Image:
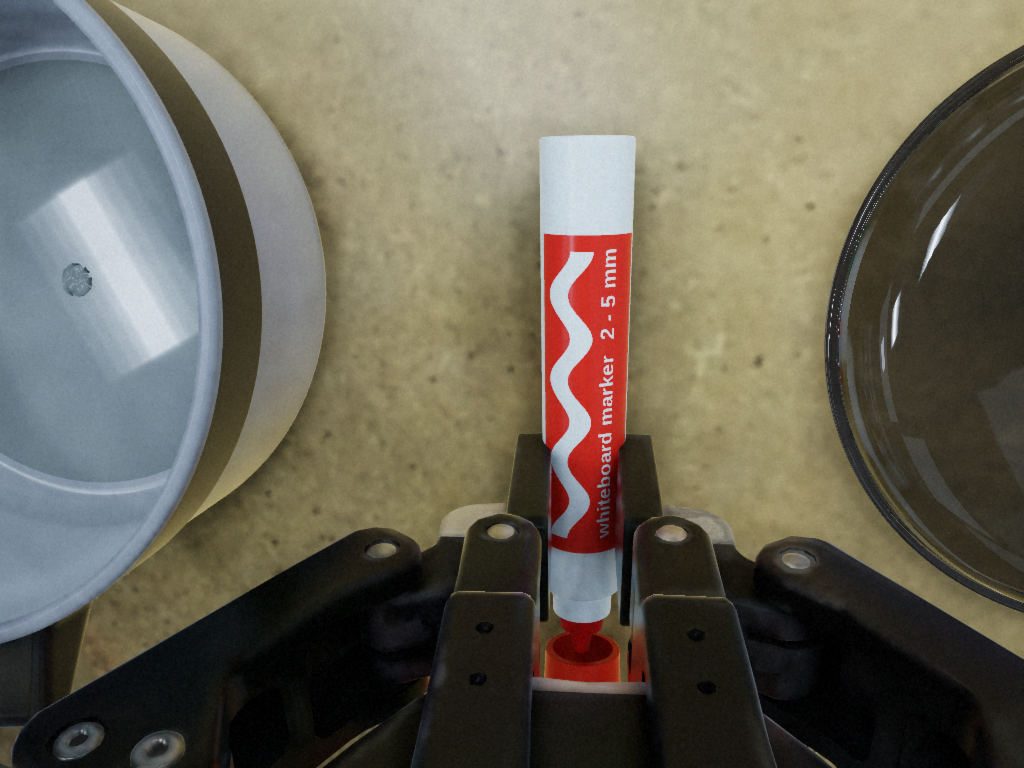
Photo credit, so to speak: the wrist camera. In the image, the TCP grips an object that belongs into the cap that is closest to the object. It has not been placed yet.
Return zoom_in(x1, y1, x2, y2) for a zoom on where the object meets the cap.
zoom_in(460, 510, 700, 750)
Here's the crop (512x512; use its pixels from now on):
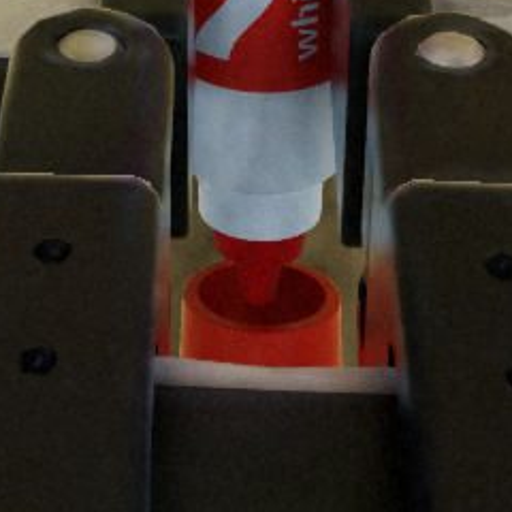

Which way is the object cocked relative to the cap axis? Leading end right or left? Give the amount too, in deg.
0°

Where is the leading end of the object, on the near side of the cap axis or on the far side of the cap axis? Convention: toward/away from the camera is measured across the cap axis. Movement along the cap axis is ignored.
Near side

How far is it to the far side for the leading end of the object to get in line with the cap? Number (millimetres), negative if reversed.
+1.6

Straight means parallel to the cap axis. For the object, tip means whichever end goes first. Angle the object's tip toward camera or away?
toward
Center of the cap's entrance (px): (261, 293)
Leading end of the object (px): (258, 296)
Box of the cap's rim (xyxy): [197, 262, 326, 325]
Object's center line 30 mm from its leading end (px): (261, 26)
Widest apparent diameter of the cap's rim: 129 px
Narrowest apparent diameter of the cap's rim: 63 px
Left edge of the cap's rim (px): (197, 290)

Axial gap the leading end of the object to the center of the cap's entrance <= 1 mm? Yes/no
Yes
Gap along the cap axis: 0.5 mm
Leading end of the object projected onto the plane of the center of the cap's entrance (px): (258, 300)
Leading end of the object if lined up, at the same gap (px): (261, 288)
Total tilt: 4°
